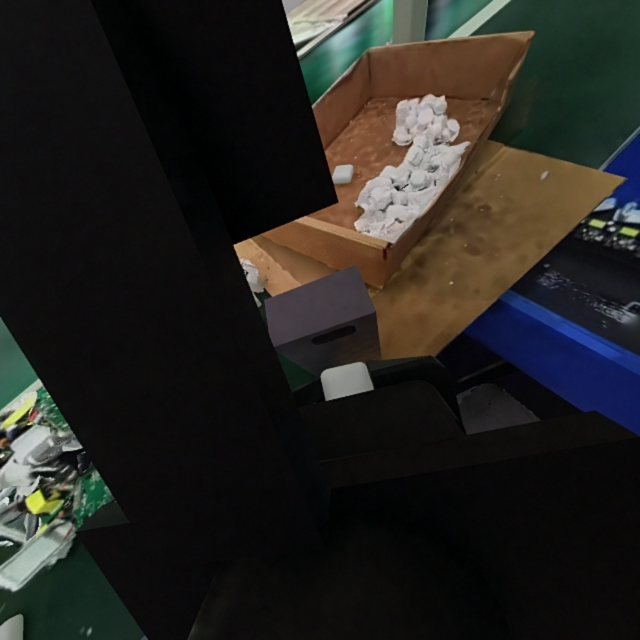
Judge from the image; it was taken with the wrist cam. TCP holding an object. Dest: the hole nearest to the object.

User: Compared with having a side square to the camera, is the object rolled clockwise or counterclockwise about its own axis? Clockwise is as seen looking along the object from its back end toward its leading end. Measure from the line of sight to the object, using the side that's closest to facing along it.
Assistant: Clockwise
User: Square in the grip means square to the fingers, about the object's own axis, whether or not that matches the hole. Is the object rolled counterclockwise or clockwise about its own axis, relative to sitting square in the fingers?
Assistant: Clockwise
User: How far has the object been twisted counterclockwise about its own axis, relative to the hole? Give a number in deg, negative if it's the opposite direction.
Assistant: -20
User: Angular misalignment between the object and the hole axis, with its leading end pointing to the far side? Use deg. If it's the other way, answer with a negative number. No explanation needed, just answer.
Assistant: -1
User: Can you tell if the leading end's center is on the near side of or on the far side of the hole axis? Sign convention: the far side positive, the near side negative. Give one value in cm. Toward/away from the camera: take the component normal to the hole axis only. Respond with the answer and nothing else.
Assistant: 0.18
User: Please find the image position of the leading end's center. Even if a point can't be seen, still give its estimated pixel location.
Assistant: (341, 366)
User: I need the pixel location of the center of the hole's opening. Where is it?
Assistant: (333, 335)
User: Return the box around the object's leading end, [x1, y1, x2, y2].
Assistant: [321, 360, 361, 372]
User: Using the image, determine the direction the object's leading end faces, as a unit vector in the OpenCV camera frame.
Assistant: [-0.24, -0.86, 0.45]
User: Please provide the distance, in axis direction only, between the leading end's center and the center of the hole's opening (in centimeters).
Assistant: 2.14 cm
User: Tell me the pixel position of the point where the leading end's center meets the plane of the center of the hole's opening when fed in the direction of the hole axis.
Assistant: (333, 336)
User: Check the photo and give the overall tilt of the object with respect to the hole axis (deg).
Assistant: 1°
